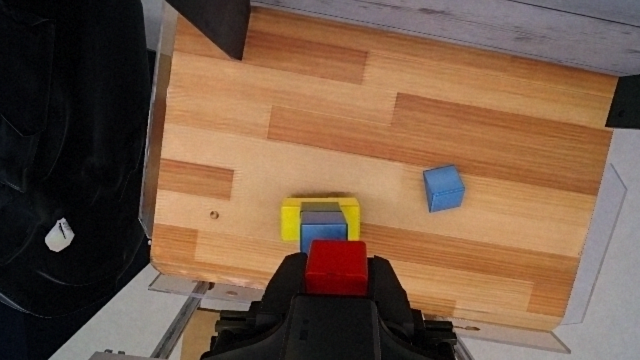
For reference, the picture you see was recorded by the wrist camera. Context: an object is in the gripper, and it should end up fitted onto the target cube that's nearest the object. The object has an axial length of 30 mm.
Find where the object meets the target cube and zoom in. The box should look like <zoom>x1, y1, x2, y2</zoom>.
<zoom>260, 180, 400, 320</zoom>
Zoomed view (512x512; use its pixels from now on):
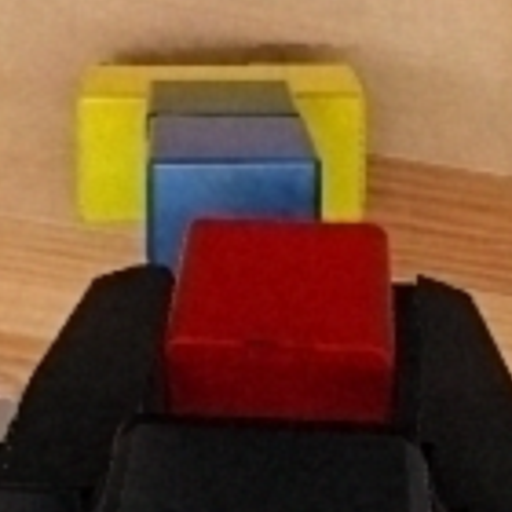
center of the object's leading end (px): (286, 302)
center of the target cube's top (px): (234, 243)
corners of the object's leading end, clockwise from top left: (185, 213), (390, 221), (382, 387), (188, 377)
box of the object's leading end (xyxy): [185, 213, 390, 387]
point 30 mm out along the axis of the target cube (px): (242, 312)
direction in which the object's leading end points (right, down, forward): [0.08, -0.38, 0.92]
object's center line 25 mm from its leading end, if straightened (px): (300, 373)
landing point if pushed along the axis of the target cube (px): (274, 244)
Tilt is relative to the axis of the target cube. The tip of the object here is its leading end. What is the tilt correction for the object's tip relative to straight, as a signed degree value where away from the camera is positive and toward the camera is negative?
+11.7°
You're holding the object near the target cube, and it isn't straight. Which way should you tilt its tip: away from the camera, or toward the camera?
away
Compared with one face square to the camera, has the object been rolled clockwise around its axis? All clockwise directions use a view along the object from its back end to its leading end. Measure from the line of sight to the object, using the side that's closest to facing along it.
no
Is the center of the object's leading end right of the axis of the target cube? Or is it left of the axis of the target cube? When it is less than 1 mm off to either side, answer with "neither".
right
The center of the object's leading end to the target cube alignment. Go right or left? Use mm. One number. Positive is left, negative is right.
6.5
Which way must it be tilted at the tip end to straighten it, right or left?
left
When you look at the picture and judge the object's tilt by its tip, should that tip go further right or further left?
The tip should go further left.
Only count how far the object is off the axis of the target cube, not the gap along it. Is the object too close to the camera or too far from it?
Too far
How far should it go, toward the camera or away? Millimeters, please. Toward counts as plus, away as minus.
+1.4 mm
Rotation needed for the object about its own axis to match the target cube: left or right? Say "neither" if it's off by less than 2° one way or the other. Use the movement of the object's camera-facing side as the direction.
neither
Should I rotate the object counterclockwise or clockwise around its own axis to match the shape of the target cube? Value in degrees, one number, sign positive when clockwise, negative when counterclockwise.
-0.1
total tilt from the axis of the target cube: 14.3°
